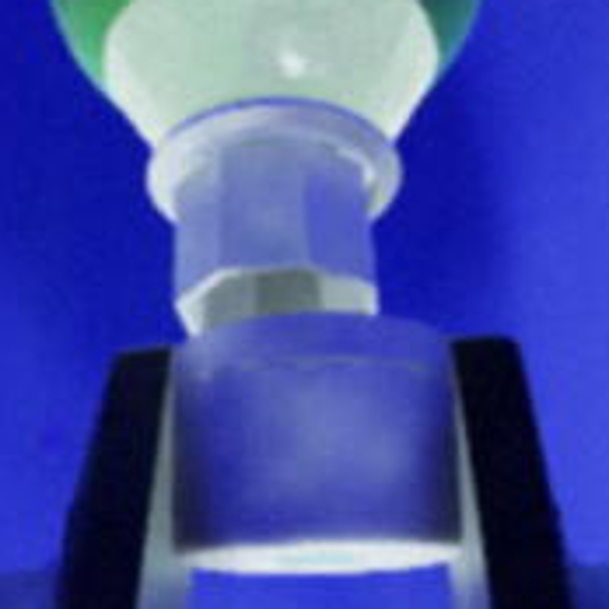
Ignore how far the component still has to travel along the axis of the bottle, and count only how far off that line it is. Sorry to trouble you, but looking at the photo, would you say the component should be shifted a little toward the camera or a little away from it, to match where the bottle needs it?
away
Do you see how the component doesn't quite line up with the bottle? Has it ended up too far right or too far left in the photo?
It's ended up too far right.
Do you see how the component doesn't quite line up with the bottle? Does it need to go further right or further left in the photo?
It needs to go further left.
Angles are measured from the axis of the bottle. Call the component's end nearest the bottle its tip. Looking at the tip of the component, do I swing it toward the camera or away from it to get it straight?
Away
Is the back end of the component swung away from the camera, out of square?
Yes
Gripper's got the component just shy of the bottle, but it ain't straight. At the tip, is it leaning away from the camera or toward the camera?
Toward
